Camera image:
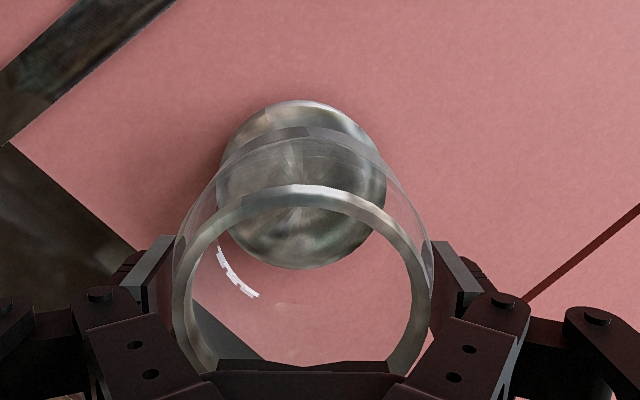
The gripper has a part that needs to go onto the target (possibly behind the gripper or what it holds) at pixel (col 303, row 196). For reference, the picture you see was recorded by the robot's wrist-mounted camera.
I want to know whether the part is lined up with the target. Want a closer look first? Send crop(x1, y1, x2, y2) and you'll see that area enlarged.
crop(150, 90, 440, 380)
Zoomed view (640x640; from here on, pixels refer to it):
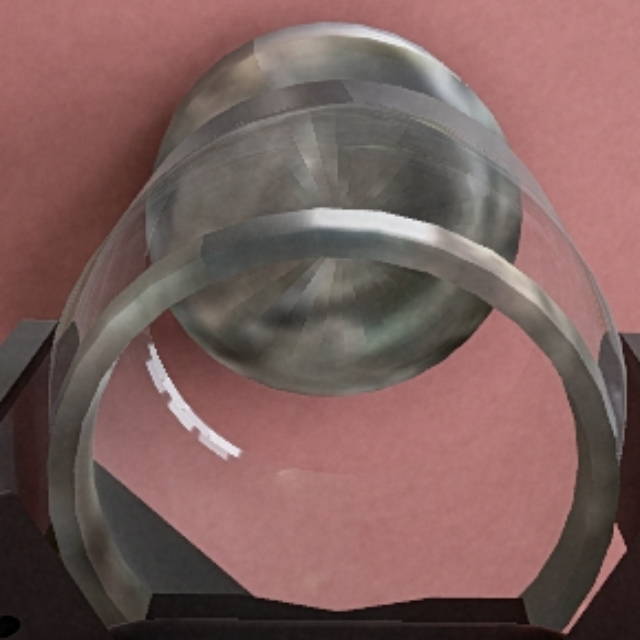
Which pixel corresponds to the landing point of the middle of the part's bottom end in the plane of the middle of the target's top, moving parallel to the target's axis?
(338, 272)
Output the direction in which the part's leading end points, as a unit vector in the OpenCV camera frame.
[-0.01, -0.32, 0.95]
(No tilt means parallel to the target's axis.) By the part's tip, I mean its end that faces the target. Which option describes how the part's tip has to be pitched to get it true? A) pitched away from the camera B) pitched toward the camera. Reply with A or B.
B
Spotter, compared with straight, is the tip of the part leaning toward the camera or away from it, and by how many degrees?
Away from the camera, 2°
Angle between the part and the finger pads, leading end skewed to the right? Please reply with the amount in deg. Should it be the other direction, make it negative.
1
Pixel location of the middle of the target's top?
(339, 234)
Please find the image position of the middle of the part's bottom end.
(344, 298)
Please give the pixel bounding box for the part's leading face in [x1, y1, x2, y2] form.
[135, 90, 553, 482]
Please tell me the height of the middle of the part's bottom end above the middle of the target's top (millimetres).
13.1 mm
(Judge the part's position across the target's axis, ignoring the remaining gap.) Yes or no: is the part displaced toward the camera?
No
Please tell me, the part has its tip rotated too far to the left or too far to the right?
Too far to the right.
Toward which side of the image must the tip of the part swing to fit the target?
Left
